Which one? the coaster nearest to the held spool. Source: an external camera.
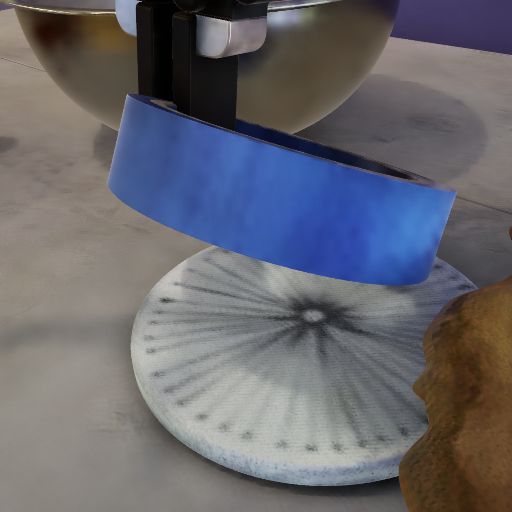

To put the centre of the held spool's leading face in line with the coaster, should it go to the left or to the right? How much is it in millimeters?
right, 12.3 mm

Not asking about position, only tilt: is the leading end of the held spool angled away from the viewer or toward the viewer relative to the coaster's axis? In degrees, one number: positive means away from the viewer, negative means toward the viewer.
-19

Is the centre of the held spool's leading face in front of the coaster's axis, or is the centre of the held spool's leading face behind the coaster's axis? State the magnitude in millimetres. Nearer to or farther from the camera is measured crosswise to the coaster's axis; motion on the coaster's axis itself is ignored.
behind, 16.4 mm

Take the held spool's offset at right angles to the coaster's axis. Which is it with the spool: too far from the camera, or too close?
Too far from the camera, 16.4 mm.

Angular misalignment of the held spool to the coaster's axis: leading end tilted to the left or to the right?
left
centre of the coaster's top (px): (313, 316)
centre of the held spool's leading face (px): (270, 222)
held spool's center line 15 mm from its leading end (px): (284, 172)
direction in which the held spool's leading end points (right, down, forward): [-0.27, 0.93, 0.24]
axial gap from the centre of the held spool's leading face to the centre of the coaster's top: 21.8 mm
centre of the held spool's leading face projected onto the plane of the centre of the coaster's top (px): (271, 283)
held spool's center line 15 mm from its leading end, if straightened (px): (268, 175)
